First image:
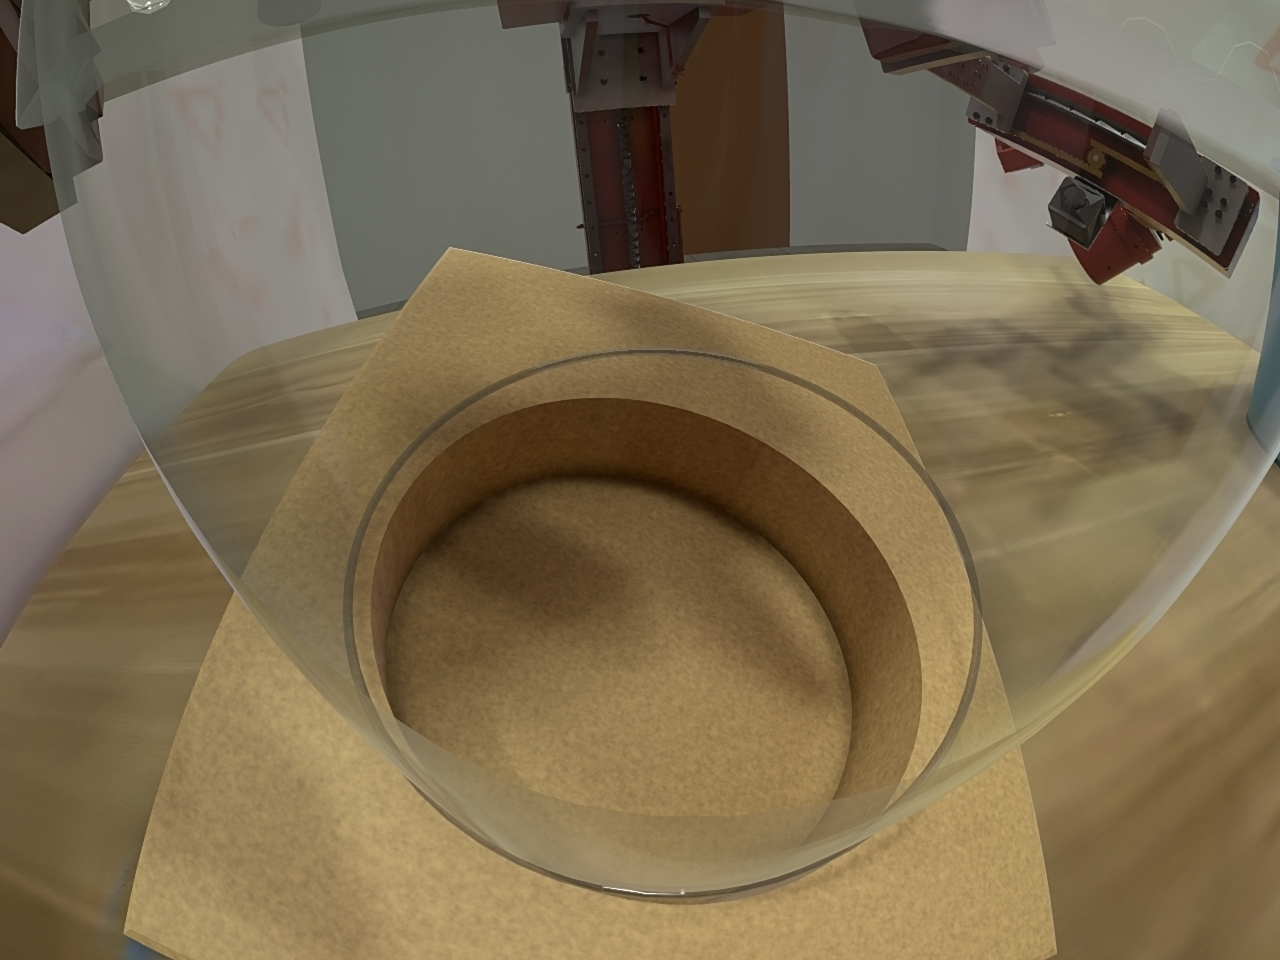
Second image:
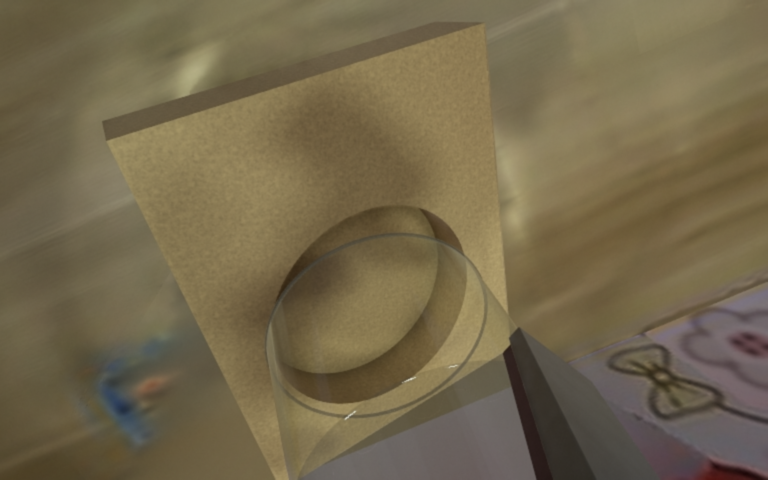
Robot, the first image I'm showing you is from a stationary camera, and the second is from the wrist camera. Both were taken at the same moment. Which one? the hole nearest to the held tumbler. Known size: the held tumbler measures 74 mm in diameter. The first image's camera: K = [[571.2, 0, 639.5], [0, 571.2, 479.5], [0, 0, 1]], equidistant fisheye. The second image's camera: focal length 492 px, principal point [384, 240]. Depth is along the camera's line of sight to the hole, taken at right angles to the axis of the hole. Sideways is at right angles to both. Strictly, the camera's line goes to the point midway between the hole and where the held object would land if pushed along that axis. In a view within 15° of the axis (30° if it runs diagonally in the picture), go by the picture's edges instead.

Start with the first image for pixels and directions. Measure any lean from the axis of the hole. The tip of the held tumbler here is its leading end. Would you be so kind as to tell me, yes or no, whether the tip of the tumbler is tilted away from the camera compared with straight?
Yes

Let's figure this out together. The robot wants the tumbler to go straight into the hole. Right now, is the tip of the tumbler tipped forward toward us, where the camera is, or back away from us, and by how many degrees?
Back away from us, 7.6 degrees.

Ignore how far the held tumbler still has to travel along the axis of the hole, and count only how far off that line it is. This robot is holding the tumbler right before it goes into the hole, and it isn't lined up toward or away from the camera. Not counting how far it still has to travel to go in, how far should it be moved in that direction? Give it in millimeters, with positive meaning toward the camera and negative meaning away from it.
-2.6 mm

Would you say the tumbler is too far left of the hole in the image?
Yes

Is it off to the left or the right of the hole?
left

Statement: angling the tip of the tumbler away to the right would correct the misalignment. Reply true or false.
false
